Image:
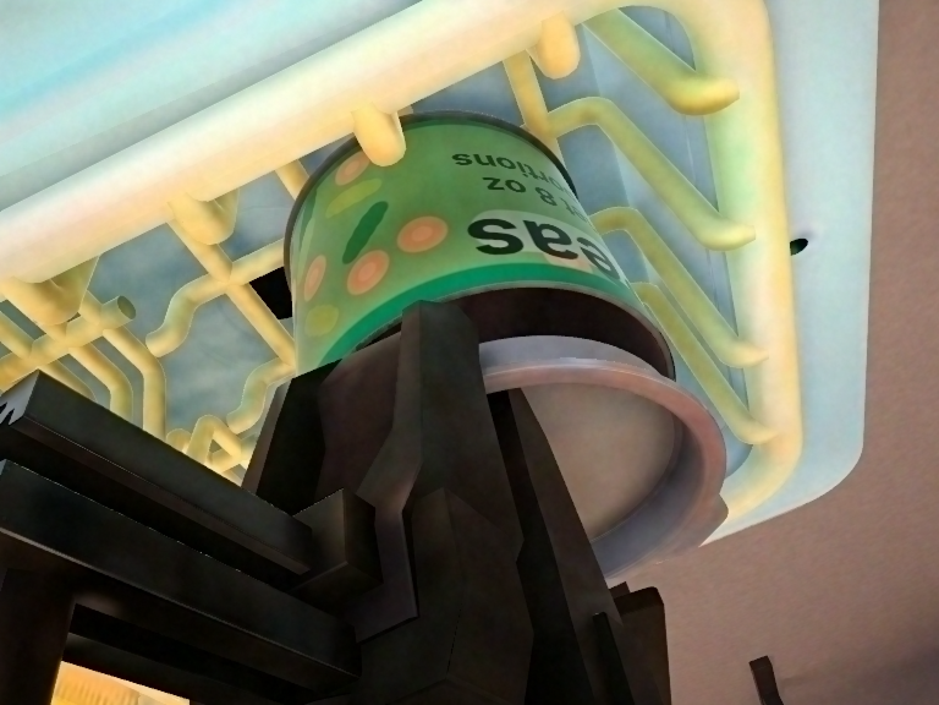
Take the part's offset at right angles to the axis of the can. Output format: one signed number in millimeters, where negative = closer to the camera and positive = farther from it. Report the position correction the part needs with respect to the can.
-4.2
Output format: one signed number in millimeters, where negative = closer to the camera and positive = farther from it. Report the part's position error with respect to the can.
4.2
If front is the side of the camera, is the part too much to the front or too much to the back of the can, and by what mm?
Too much to the back, 4.2 mm.
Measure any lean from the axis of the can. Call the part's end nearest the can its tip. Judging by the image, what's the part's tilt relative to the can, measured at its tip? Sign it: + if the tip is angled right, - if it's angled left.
3.7°
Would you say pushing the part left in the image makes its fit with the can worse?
No
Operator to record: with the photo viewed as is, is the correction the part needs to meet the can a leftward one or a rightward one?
Leftward
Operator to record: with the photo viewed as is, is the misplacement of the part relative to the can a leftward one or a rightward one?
Rightward
